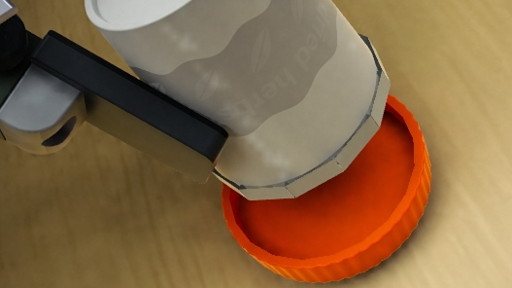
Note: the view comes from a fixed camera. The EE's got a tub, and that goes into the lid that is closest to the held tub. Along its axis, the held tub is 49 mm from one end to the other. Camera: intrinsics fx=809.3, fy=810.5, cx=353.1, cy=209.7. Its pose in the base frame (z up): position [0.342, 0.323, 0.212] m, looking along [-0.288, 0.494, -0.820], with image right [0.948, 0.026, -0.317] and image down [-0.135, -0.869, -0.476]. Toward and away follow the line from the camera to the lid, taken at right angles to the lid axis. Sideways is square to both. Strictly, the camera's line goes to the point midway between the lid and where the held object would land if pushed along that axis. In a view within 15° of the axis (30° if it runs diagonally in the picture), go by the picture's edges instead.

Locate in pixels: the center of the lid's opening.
(319, 170)

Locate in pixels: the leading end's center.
(297, 115)

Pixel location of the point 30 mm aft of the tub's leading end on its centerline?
(224, 25)

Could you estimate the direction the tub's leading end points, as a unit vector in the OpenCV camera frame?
[0.43, 0.51, 0.74]

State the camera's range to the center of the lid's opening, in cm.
19.3 cm

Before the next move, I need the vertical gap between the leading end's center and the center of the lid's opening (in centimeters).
1.5 cm

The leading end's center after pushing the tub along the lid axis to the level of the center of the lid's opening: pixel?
(321, 152)

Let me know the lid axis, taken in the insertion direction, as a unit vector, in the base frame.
[0.00, 0.00, -1.00]

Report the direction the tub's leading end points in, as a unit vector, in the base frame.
[0.13, -0.06, -0.99]

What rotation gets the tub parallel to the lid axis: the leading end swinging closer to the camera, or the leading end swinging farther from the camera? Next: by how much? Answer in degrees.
farther, 7 degrees

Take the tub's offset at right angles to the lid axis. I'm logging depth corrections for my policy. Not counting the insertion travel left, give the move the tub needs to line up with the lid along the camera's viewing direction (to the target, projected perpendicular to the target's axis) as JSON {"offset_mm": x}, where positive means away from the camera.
{"offset_mm": -4}

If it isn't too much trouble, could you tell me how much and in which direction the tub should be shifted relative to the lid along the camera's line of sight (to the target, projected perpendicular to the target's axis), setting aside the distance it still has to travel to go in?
4 mm toward the camera

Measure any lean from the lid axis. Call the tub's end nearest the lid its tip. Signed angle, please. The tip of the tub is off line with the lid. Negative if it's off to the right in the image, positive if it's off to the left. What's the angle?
-5°

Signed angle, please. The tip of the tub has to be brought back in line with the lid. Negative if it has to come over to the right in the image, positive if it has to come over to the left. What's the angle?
5°

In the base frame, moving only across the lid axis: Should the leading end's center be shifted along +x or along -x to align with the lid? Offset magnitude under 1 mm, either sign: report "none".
none
